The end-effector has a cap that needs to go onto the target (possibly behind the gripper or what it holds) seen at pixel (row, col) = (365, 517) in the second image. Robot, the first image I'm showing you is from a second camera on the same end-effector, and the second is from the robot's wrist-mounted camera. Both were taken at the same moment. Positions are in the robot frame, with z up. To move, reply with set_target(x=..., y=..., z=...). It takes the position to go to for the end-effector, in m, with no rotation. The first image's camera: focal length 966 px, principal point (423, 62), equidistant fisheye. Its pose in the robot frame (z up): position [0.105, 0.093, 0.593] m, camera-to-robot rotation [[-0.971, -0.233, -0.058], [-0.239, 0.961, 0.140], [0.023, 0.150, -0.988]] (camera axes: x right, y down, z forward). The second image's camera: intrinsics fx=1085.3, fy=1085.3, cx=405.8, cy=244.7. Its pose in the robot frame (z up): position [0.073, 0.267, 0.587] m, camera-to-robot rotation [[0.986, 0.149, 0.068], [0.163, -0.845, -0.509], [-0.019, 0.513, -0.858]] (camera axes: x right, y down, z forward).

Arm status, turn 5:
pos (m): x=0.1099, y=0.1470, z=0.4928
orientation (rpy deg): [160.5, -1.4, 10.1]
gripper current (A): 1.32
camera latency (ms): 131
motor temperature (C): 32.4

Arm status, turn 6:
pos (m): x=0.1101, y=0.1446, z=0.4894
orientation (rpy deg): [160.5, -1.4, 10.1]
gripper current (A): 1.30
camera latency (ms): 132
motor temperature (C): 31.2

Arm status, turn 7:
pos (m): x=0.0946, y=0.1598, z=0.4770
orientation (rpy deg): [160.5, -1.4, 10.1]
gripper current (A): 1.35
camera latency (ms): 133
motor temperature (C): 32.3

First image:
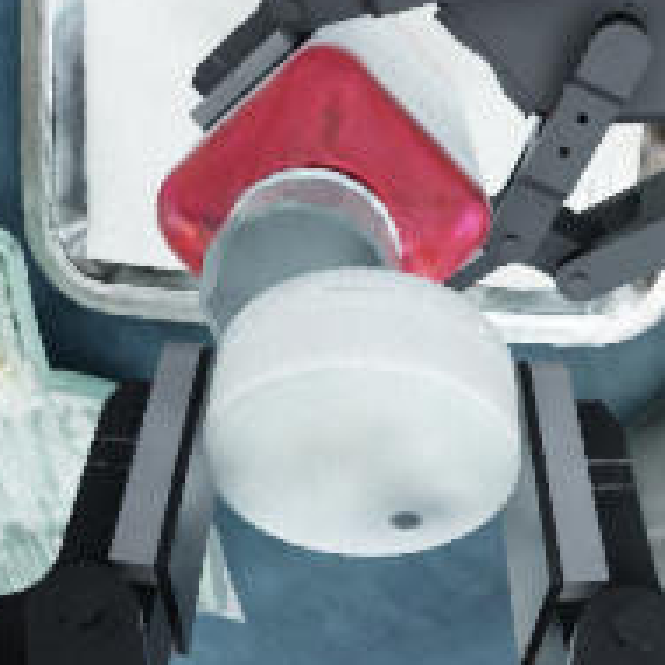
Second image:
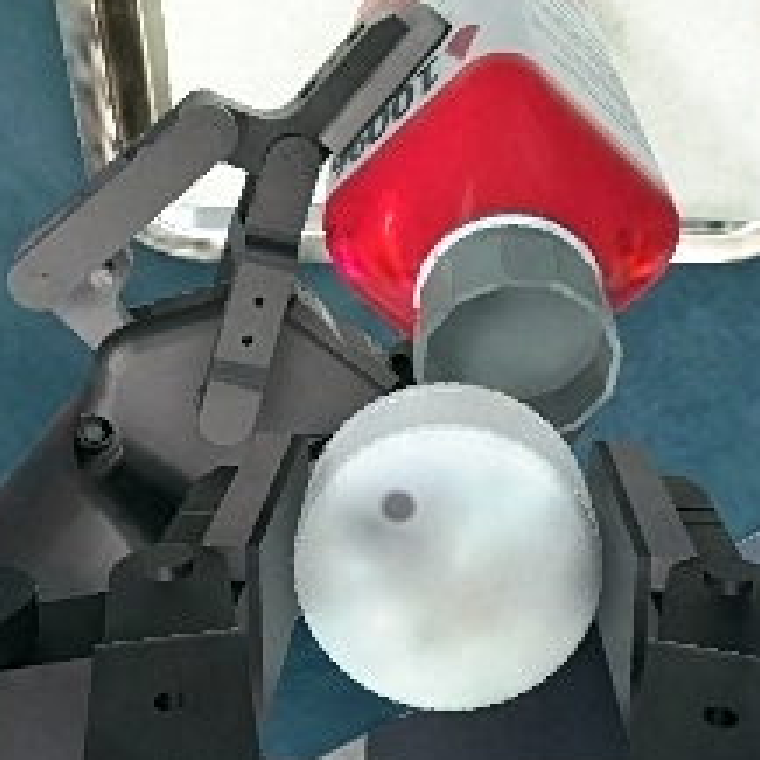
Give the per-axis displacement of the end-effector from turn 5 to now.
x=-0.0153, y=0.0128, z=-0.0158
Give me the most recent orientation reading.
[160.5, -1.4, 10.1]
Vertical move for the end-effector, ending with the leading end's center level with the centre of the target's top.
set_target(x=0.0946, y=0.1598, z=0.4446)
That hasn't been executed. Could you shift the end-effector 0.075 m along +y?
set_target(x=0.0946, y=0.2348, z=0.4770)
